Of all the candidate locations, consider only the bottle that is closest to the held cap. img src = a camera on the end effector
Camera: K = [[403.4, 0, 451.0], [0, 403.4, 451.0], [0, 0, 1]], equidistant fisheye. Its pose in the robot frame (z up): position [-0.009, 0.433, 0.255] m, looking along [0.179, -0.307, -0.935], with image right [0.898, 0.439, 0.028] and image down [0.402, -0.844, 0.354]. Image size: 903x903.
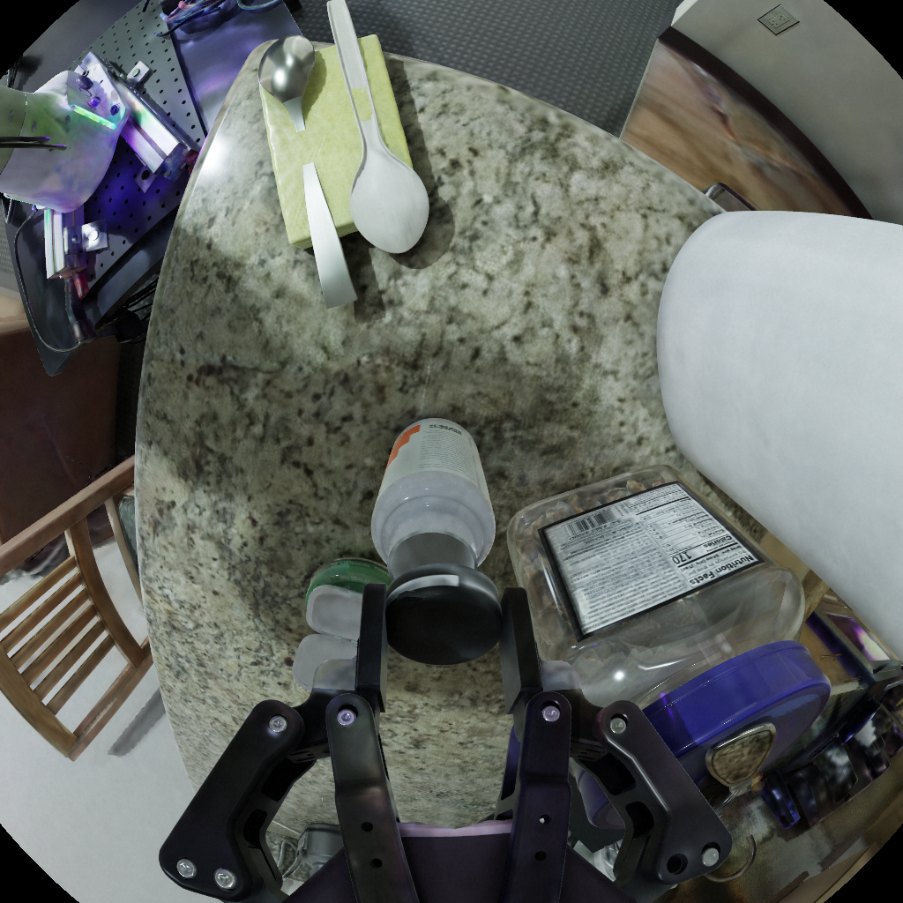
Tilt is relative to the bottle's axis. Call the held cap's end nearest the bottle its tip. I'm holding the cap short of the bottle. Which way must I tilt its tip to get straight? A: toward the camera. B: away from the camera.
B
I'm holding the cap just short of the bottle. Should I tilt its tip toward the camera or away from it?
Away from the camera.
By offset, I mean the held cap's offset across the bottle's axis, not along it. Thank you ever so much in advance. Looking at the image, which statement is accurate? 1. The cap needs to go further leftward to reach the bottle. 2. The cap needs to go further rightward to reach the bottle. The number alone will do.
1
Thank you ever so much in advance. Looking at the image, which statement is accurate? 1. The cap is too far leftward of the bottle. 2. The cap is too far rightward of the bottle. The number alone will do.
2
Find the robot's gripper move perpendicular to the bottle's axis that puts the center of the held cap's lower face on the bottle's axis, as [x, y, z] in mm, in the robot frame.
[-7.7, 8.4, 0.0]
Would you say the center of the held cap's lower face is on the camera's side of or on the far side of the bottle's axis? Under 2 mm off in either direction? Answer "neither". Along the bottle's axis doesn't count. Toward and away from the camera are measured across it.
far side
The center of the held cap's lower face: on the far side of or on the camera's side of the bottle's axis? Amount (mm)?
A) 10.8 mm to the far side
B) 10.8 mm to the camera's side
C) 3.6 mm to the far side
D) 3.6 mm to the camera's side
A
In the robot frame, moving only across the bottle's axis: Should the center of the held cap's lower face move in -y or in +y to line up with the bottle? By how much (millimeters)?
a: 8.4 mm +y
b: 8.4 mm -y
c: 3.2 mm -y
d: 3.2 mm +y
a
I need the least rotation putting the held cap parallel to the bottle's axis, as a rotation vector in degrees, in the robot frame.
[-6, -3, 0]
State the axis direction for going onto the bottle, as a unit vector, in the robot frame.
[0.00, 0.00, -1.00]
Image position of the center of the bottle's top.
(432, 567)
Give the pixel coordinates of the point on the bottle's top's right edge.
(478, 567)
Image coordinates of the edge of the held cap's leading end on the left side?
(384, 602)
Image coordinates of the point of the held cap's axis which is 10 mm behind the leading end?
(442, 625)
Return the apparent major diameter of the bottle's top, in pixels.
91 px
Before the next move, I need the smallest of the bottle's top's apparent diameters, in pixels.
71 px
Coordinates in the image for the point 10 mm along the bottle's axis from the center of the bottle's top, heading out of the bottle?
(431, 585)
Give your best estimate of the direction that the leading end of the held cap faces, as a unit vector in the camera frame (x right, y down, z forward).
[-0.03, -0.45, 0.89]
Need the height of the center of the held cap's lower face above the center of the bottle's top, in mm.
6.9 mm
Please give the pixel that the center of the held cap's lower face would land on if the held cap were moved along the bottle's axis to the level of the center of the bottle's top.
(441, 590)
